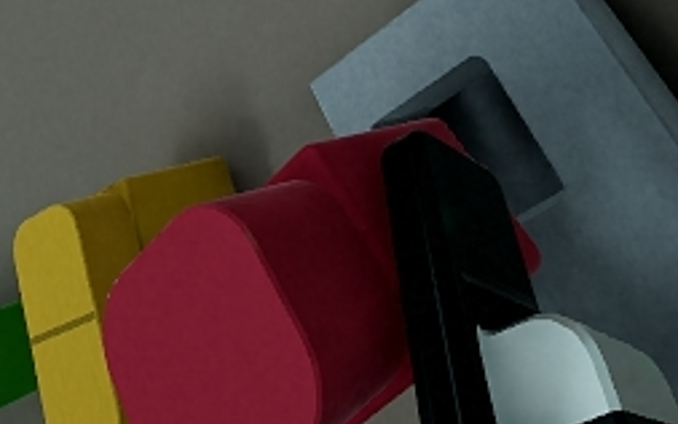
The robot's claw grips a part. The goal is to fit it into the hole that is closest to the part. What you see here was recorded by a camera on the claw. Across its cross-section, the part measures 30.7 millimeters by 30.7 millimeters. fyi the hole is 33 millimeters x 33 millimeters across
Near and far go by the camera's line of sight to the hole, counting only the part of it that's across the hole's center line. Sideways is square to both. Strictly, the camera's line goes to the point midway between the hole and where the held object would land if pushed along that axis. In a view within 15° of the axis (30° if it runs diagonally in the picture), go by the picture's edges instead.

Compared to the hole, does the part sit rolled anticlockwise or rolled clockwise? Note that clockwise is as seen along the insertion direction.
anticlockwise

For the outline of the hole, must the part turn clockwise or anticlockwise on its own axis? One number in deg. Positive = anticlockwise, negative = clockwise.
-8

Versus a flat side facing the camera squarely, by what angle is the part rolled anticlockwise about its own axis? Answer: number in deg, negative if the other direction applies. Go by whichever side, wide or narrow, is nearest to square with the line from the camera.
10

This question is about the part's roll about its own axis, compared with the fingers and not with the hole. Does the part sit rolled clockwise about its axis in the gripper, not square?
no

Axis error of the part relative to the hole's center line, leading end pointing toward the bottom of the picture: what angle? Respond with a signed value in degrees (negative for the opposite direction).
1
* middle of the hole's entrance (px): [459, 159]
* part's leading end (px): [429, 234]
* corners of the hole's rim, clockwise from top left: [364, 129], [479, 49], [570, 195], [438, 270]
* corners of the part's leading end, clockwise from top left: [328, 211], [436, 110], [549, 261], [421, 362]
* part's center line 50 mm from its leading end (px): [233, 341]
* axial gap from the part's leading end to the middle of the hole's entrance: 19.4 mm
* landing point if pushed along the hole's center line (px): [468, 209]
